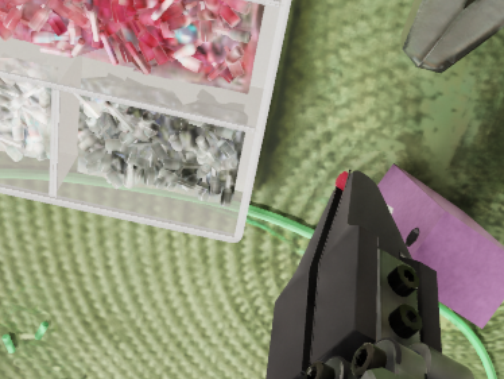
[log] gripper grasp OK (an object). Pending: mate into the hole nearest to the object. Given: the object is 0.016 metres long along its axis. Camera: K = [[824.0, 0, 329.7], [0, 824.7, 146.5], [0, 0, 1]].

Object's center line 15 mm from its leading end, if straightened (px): [340, 180]
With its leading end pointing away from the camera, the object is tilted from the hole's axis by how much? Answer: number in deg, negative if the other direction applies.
0
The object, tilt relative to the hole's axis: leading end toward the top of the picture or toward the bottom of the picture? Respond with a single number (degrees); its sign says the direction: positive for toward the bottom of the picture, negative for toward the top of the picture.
+1
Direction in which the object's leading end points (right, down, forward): [0.78, 0.55, 0.29]
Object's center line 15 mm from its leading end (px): [341, 179]
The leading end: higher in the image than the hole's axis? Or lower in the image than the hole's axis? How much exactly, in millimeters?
Higher, 1.8 mm
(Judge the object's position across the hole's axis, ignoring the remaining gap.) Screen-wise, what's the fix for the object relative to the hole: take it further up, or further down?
Take it further down on the screen.
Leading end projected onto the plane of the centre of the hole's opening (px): [422, 234]
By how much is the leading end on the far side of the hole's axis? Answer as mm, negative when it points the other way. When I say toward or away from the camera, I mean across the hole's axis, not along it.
-4.2
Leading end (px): [390, 213]
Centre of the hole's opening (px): [412, 237]
